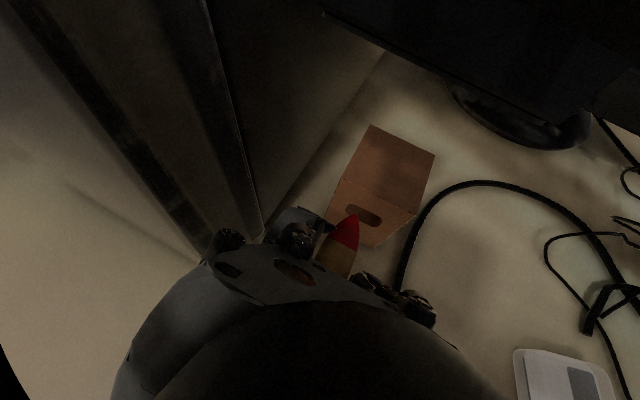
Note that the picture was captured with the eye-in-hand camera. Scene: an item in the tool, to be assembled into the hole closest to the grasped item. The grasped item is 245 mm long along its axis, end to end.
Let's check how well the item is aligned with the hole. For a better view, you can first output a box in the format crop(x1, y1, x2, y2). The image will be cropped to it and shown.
crop(300, 130, 460, 290)
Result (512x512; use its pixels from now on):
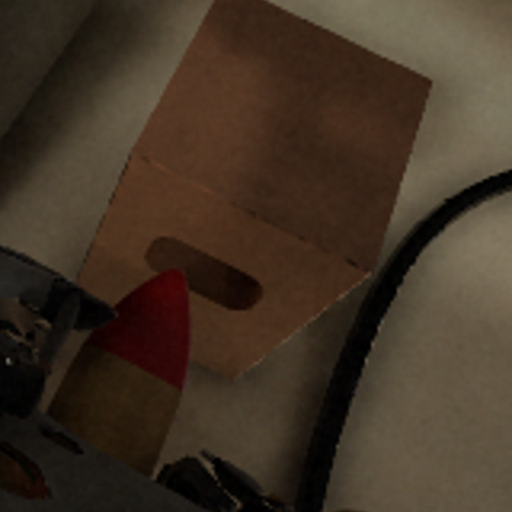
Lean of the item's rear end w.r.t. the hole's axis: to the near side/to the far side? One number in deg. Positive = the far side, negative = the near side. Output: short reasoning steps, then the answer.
If it were straight, the item would be seen about 61° from end-on
It's seen about 67° from end-on
Its rear end leans 67 - 61 = 6° to the far side, so its leading end points to the near side
Final answer: 6
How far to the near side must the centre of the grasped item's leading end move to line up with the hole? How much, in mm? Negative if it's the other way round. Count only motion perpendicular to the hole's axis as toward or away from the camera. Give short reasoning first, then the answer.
Leading end at [176, 271], hole at [202, 275]
Gap along the axis ≈ 12.4 mm
Pushed straight in, it lands at [196, 228]
Its miss has a component of 40.3 px to the near side
Scale that way ≈ 2.16 px/mm
Offset = 40.3 / 2.16 = 18.7 mm
Final answer: -18.7
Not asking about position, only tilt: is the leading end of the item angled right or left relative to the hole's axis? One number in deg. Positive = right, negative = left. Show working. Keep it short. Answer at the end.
Leading end at [176, 271]
30 mm back along its center line: [120, 394]
If it were straight, that would be at [121, 390]
The difference has a component of 0.3 px left
At about 4.99 px/mm, that's 0.3 / 4.99 = 0.1 mm
Its rear end leans asin(0.1 / 30) = 0° that way
Final answer: 0
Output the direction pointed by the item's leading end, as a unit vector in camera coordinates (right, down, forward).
[0.44, -0.81, 0.37]
